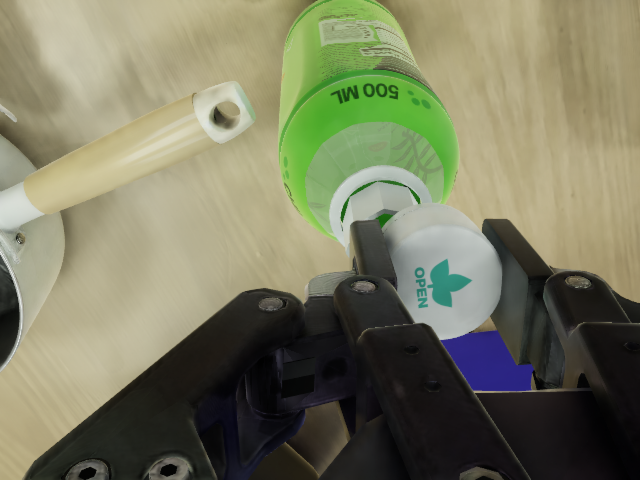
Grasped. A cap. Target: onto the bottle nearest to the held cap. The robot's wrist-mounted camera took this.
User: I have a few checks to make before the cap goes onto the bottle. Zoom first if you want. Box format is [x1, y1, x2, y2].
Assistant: [320, 180, 540, 400]
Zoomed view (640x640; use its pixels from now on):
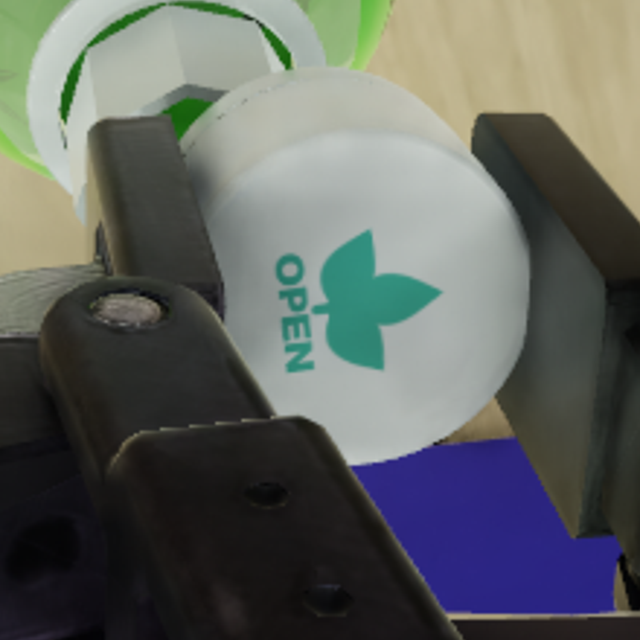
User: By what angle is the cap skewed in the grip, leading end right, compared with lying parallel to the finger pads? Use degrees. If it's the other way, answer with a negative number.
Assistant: 1
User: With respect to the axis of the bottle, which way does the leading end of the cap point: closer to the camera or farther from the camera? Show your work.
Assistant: If it were straight, the cap would be seen about 34° from end-on
It's seen about 21° from end-on
Its rear end leans 34 - 21 = 13° closer to the camera, so its leading end points farther from the camera
So: Farther
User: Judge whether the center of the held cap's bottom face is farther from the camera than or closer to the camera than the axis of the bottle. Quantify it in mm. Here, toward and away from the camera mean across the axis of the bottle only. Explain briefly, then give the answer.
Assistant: Leading end at x=313, y=222, bottle at x=199, y=193
Gap along the axis ≈ 10.5 mm
Pushed straight on, it lands at x=294, y=163
Its miss has a component of 4.1 px closer to the camera
Scale that way ≈ 8.66 px/mm
Offset = 4.1 / 8.66 = 0.5 mm
So: Closer, 0.5 mm
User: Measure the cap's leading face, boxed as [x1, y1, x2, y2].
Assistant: [152, 65, 474, 371]
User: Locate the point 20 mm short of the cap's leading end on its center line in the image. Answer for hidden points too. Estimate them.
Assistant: x=355, y=300
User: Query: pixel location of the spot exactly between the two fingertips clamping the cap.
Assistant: x=313, y=212
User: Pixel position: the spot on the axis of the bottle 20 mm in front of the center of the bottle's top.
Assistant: x=226, y=312
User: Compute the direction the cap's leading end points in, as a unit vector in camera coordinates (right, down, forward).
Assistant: [-0.01, -0.30, 0.96]
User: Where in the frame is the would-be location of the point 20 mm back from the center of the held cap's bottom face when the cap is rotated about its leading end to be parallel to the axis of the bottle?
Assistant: x=354, y=352
